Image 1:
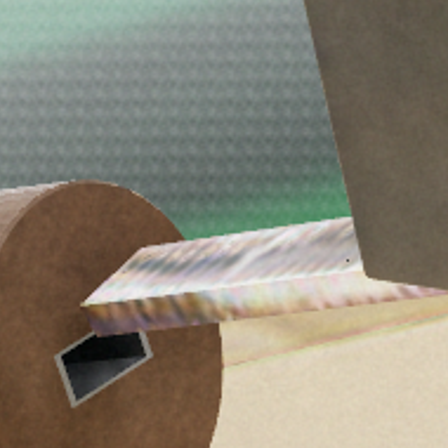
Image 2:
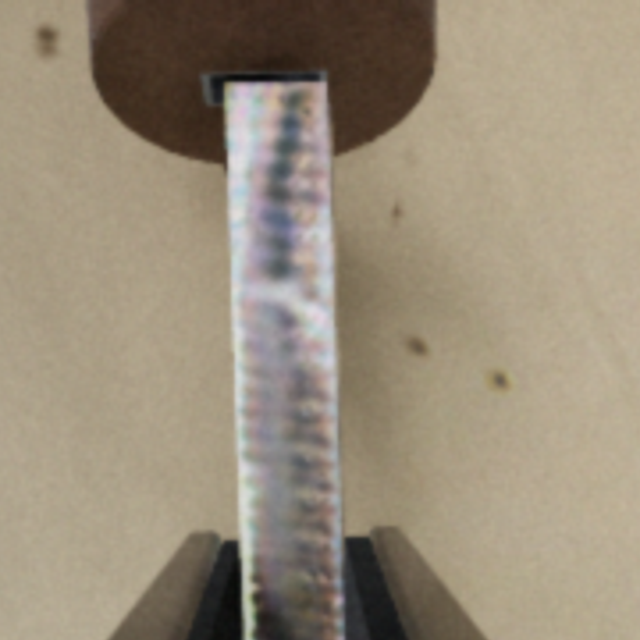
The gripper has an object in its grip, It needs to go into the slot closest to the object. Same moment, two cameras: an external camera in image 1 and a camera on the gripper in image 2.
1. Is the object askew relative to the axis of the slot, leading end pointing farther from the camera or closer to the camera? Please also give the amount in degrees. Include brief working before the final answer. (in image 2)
If it were straight, the object would be seen about 62° from end-on
It's seen about 61° from end-on
Its tail end leans 62 - 61 = 1° closer to the camera, so its leading end points farther from the camera
Answer: 1 degree farther
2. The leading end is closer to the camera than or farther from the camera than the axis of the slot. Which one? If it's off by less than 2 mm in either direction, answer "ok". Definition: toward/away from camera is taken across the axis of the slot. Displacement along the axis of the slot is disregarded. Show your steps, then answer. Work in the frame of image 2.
Image 2: leading end at (278, 87), slot at (264, 88)
Image 1: leading end at (115, 292), slot at (104, 356)
Let g be the gap along the axis, d the offset away from image 2's camera, and s the offset to the right in image 2
s ≈ 1.8 mm
In image 2 it looks -0.1 mm out along the axis: 0.89 g + 0.46 d = -0.1
In image 1 it looks -7.4 mm across the axis (down is positive): 0.94 d - 0.35 s = -7.4
Solving: g = 3.6 mm, d = -7.2 mm
Answer: closer
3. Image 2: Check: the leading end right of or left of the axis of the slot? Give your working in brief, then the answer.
Leading end at (278, 87), slot at (264, 88)
Gap along the axis ≈ 3.7 mm
Pushed straight in, it lands at (277, 51)
Its miss has a component of 14.6 px right
Scale that way ≈ 8.22 px/mm
Offset = 14.6 / 8.22 = 1.8 mm
Answer: right
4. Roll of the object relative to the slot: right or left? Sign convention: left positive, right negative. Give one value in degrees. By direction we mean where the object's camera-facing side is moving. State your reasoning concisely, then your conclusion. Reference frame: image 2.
Across its leading end, its midline runs from (229, 94) to (329, 79)
Matched to the slot, that would run from (228, 88) to (329, 86)
So it's rolled about 12° left
Answer: +12
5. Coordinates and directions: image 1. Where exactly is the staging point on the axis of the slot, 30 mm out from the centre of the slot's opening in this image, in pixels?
(288, 337)
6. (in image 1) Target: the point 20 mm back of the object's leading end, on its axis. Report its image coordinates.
(236, 277)
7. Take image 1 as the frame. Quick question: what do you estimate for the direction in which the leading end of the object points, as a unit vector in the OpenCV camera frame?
[-0.71, 0.10, 0.70]
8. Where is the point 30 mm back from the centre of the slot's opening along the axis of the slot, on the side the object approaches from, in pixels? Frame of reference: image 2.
(272, 338)
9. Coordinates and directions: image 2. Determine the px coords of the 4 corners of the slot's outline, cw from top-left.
(208, 75), (319, 72), (316, 100), (212, 103)
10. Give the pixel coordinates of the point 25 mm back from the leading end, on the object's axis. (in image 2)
(284, 312)
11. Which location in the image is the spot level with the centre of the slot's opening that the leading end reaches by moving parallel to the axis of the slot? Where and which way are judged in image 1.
(93, 295)
